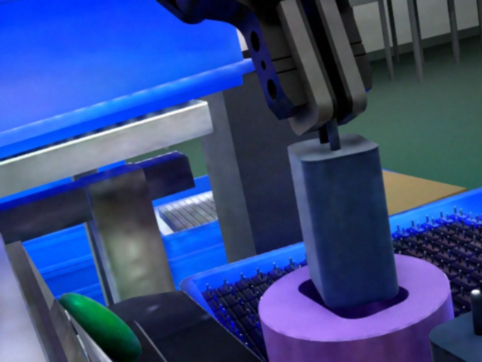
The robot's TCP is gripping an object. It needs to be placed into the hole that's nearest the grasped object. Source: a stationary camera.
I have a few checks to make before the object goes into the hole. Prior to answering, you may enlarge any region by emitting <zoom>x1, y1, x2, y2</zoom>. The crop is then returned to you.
<zoom>202, 82, 482, 362</zoom>
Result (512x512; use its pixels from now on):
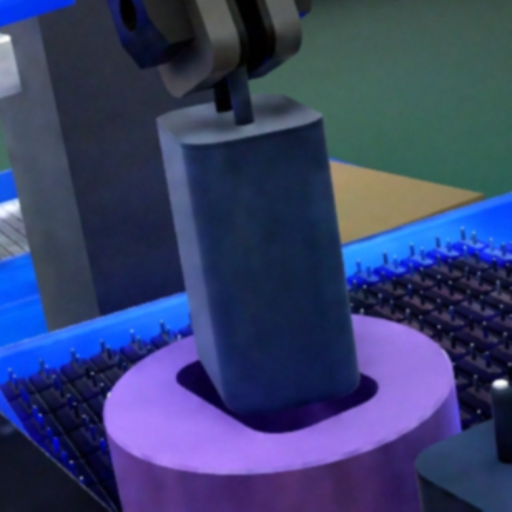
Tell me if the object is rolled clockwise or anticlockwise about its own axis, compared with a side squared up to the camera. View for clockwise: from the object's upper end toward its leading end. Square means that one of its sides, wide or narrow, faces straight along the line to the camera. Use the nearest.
Anticlockwise
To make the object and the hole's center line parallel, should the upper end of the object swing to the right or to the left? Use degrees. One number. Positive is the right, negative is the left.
-1
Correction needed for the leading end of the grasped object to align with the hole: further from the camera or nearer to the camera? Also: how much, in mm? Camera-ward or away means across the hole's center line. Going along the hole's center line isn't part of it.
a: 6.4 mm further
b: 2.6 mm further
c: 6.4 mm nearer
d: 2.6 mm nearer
d
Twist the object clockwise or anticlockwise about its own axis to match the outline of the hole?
Anticlockwise
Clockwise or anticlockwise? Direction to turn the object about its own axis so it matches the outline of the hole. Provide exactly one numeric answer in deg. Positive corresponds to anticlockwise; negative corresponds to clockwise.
+19
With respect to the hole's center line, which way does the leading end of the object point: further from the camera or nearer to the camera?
Nearer
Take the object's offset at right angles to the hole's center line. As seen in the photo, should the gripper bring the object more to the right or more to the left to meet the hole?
It should bring it more to the left.
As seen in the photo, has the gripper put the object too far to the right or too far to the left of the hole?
It has put it too far to the right.
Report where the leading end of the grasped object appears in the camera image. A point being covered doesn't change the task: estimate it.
(275, 370)
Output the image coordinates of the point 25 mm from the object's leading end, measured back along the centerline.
(254, 240)
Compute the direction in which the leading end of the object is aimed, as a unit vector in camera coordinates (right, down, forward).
[0.18, 0.96, 0.22]
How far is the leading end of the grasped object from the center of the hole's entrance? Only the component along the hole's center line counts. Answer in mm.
0.7 mm
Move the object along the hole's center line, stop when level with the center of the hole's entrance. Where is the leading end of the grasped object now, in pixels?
(275, 374)
